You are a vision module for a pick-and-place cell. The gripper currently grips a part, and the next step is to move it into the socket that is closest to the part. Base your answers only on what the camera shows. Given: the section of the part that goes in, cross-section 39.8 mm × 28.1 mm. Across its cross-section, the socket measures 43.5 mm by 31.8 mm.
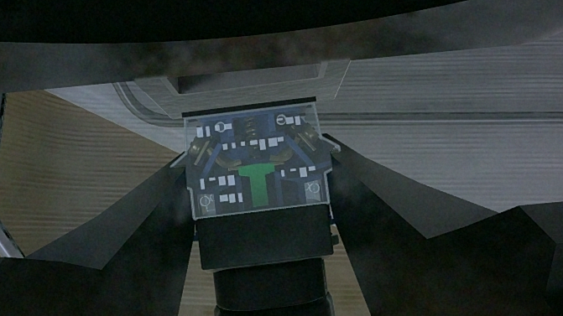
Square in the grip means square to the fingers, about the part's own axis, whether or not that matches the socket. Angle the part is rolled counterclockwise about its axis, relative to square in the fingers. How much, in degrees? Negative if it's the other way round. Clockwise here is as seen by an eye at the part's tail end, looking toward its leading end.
0
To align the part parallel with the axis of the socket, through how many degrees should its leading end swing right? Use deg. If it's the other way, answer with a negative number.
0
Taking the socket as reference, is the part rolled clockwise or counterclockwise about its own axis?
Clockwise
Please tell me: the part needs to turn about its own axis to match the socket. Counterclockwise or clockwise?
Counterclockwise
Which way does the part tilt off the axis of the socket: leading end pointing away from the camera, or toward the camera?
Toward
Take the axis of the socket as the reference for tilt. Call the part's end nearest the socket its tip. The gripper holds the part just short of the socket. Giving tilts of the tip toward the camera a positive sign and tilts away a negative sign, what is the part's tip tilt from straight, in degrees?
+6°
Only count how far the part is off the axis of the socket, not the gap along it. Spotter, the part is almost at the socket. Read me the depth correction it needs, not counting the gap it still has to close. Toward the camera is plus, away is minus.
-5 mm
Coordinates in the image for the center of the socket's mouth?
(244, 69)
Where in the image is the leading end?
(249, 112)
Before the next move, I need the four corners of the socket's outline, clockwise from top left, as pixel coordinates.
(152, 59), (327, 37), (317, 77), (179, 94)
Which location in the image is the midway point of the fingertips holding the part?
(256, 168)
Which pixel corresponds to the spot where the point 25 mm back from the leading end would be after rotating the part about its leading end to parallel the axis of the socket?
(260, 208)
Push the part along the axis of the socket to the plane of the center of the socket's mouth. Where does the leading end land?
(244, 63)
